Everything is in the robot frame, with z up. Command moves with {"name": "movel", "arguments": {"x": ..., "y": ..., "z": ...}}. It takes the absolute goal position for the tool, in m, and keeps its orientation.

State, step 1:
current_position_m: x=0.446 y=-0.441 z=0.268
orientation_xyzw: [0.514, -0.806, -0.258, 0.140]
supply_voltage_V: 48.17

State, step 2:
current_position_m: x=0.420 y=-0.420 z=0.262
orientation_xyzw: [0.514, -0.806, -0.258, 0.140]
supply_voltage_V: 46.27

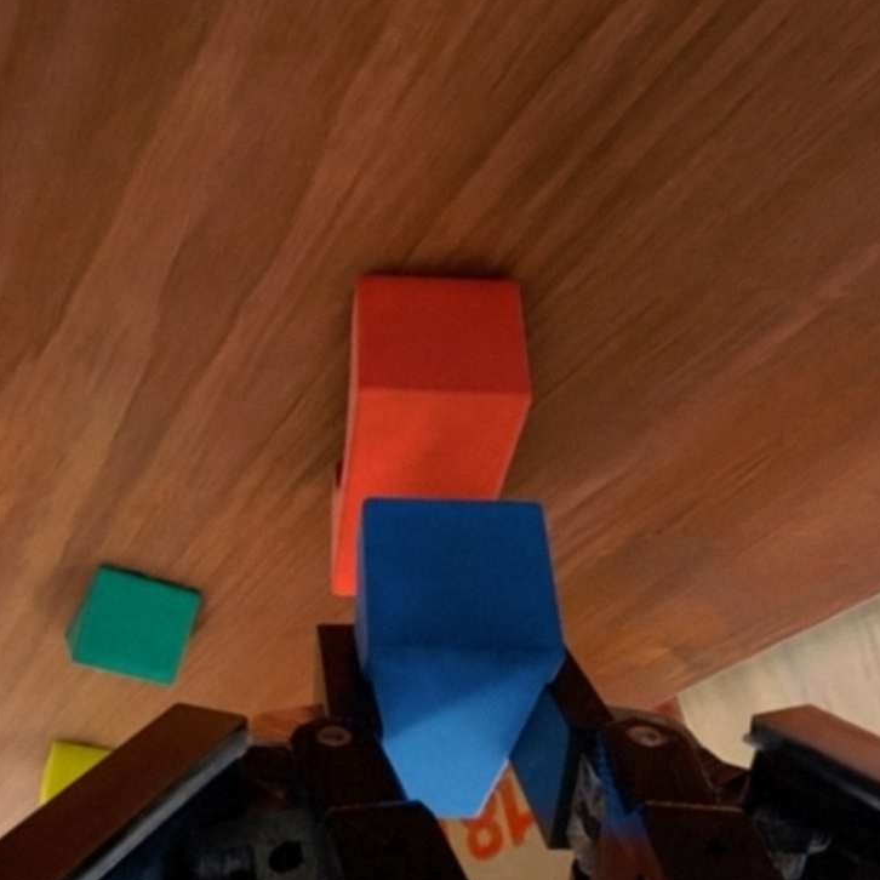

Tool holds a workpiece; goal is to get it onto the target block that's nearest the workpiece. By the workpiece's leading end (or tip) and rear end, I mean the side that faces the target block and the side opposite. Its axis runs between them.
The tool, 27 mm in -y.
{"name": "movel", "arguments": {"x": 0.420, "y": -0.447, "z": 0.262}}

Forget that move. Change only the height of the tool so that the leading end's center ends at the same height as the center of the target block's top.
{"name": "movel", "arguments": {"x": 0.420, "y": -0.420, "z": 0.240}}

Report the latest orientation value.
[0.514, -0.806, -0.258, 0.140]
